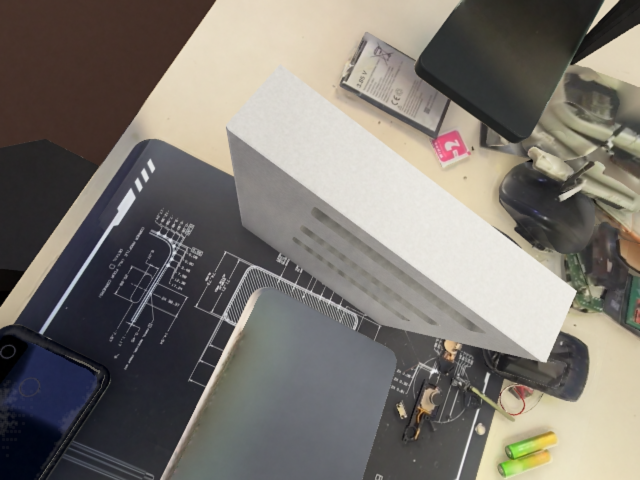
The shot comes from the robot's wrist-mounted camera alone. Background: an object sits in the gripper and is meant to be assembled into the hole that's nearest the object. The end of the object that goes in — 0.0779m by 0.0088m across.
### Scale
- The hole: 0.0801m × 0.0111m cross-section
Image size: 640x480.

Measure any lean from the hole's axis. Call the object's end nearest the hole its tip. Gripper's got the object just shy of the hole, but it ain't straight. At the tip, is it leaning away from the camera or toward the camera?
Away
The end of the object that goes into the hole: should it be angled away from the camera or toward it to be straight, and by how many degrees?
Toward the camera, 4°
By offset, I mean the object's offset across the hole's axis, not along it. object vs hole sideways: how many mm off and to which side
3 mm, left
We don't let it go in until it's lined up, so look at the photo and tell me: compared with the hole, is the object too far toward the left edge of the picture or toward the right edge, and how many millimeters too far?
Toward the left edge, 3 mm
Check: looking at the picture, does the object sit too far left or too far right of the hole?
Too far left
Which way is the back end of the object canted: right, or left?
It's canted right.
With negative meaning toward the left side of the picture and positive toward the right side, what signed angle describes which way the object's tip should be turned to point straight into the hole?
+11°
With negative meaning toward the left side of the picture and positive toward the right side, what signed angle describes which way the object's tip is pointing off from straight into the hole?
-11°
